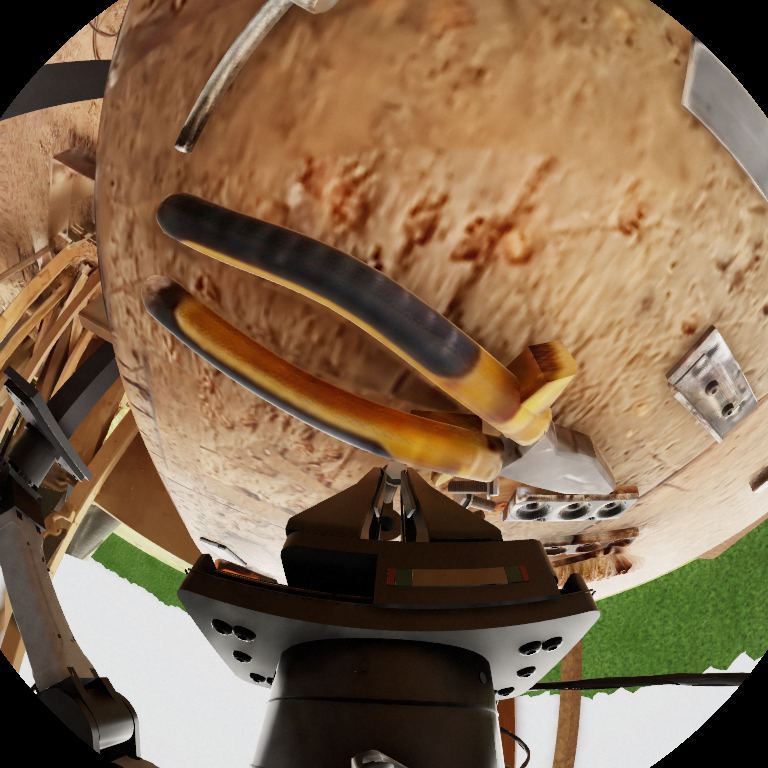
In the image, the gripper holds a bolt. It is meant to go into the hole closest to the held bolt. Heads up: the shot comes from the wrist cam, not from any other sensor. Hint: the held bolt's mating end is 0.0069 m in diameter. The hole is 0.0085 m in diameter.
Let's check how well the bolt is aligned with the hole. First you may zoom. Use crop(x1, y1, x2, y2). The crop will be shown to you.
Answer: crop(310, 440, 420, 550)
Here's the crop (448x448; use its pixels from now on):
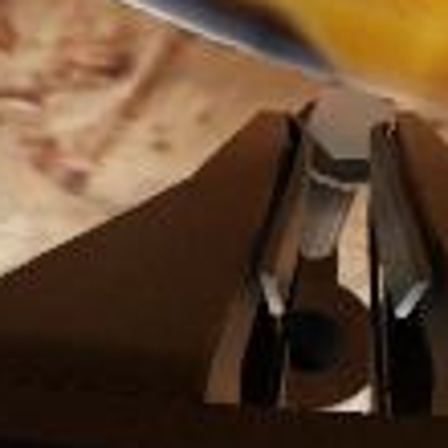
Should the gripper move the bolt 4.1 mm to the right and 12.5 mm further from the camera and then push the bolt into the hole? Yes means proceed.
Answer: No. That move goes the wrong way. Swing the bolt's back end 8° nearer to the camera, pivoting on its leading end. Shift the bolt 4.1 mm to the right and 12.5 mm nearer to the camera. Then guide it straight in.
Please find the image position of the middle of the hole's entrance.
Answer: [308, 340]
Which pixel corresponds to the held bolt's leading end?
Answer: [311, 239]
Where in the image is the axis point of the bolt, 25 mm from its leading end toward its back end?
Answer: [352, 121]
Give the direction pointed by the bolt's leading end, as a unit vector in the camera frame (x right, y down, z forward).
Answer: [-0.19, 0.80, 0.57]
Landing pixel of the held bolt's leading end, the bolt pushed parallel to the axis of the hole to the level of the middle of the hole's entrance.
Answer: [307, 249]
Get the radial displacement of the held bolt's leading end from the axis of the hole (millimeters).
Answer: 13.2 mm
